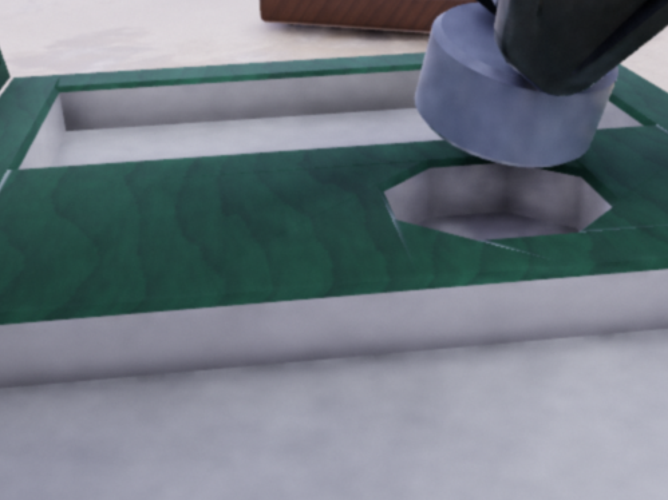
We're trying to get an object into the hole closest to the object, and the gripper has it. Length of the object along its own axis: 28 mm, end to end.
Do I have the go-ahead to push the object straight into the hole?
Not yet. Tilt the object's rear end 14 degrees left and 10 degrees farther from the camera, pivoting on its lower end. Shift the object 11 mm closer to the camera. Then push it straight in.
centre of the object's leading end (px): [501, 121]
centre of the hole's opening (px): [494, 192]
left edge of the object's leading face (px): [413, 101]
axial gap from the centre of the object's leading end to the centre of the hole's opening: 7 mm
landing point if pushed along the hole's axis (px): [498, 166]
